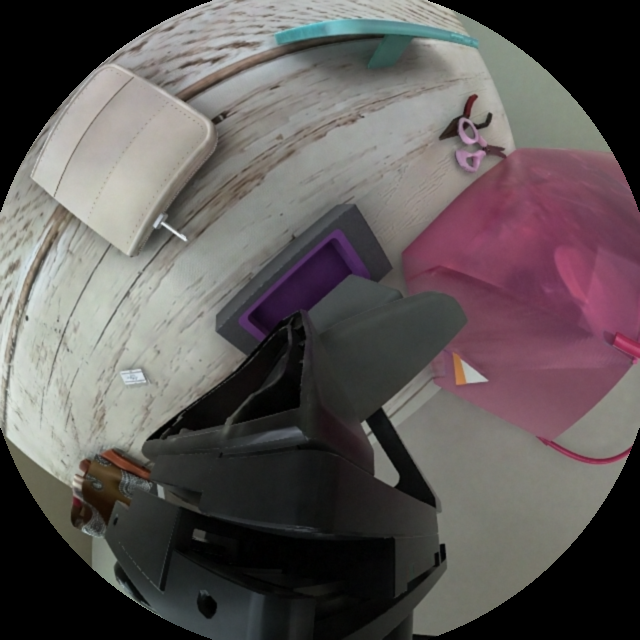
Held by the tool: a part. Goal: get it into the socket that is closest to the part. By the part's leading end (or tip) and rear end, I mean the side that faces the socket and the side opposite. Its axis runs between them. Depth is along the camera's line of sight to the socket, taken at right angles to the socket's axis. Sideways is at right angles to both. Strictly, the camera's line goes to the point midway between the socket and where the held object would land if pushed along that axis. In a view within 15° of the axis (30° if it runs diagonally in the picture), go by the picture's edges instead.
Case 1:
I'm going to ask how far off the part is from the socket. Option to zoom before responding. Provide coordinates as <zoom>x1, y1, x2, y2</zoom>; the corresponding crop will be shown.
<zoom>180, 200, 410, 430</zoom>
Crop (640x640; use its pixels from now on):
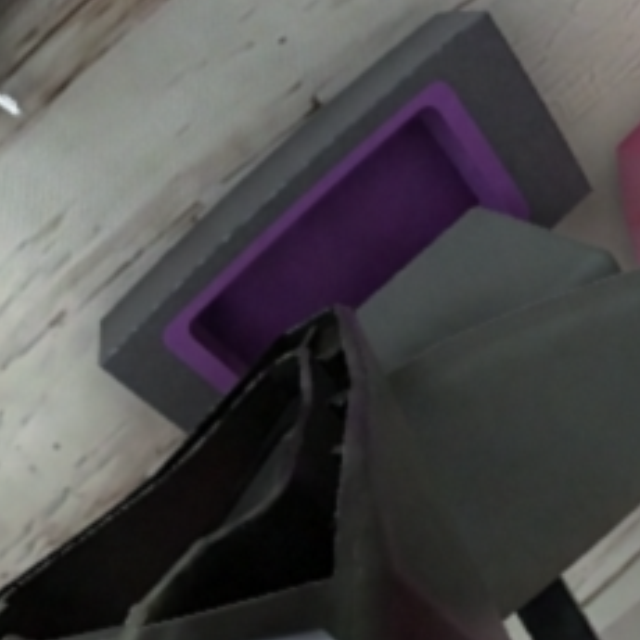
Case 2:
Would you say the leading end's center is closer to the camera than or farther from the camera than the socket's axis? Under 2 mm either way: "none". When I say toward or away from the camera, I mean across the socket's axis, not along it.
Farther
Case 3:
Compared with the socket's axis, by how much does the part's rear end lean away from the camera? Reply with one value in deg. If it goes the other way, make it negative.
-7
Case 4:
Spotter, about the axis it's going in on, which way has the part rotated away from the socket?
Clockwise
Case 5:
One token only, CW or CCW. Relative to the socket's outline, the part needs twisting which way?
CCW
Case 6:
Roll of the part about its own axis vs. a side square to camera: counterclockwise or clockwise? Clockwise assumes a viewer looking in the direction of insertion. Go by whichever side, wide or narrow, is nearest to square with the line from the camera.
Clockwise
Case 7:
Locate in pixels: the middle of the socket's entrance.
(358, 270)
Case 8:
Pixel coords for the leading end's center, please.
(406, 352)
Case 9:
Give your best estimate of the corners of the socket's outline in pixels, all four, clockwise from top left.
(182, 328), (430, 99), (514, 221), (295, 425)
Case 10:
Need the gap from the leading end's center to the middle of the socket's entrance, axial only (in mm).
7 mm
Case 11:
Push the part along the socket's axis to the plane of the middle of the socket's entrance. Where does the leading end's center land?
(395, 341)
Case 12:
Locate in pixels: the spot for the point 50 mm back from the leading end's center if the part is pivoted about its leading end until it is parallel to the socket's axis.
(518, 475)
